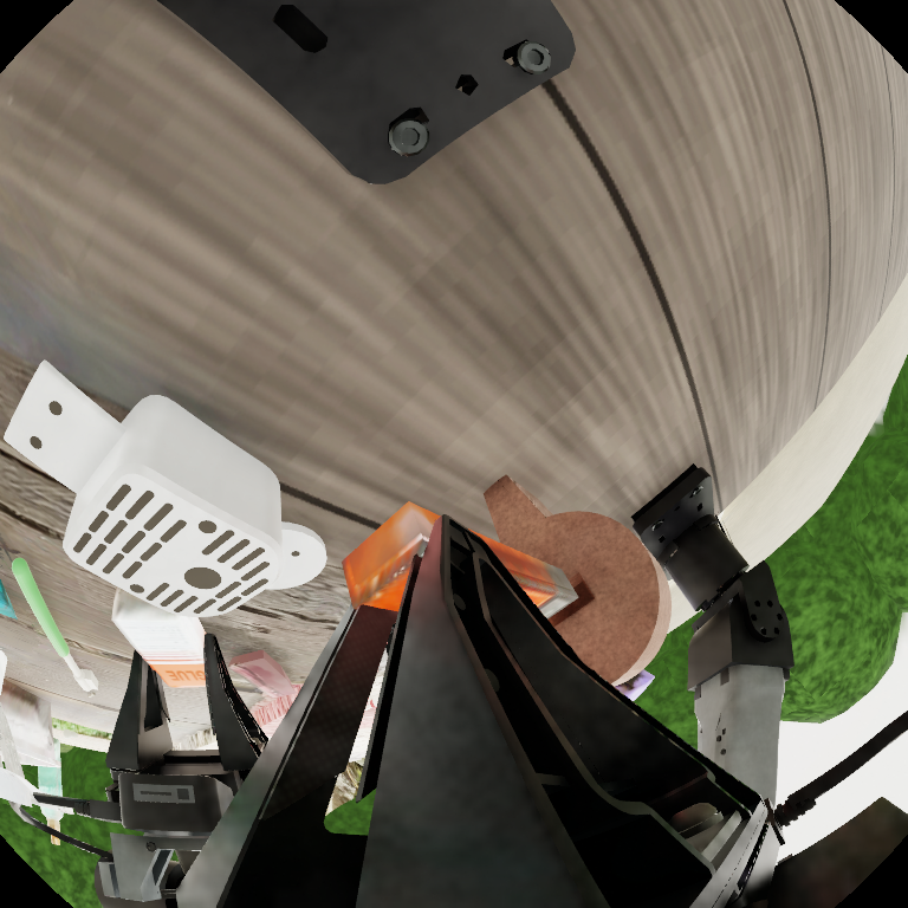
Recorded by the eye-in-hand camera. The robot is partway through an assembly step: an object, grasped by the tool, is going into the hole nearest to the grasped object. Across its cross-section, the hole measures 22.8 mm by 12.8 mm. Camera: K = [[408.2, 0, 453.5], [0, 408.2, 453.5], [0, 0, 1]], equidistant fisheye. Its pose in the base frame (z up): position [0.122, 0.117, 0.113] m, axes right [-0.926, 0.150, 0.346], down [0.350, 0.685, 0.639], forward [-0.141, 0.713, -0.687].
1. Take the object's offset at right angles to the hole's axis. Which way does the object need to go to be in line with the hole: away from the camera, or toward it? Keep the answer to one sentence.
It needs to go away from the camera.
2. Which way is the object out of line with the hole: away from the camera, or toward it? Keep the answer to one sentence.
It is out of line toward the camera.
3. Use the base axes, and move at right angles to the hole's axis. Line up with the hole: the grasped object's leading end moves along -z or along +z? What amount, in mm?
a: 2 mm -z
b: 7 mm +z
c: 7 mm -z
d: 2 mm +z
a
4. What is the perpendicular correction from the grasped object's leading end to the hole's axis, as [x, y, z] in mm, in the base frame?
[-0.2, -0.1, -2.3]
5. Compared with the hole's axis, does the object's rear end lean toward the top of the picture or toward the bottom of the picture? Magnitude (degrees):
1° down
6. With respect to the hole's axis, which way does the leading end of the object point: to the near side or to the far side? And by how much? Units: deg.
0°
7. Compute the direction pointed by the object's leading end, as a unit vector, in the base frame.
[-0.51, 0.86, -0.02]
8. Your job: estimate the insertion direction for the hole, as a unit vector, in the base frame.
[-0.50, 0.87, 0.00]
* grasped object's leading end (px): [545, 601]
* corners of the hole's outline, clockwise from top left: [533, 604], [578, 572], [595, 598], [547, 631]
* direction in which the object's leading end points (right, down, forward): [0.60, 0.40, 0.70]
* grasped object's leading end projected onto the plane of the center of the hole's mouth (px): [565, 607]
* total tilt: 1°
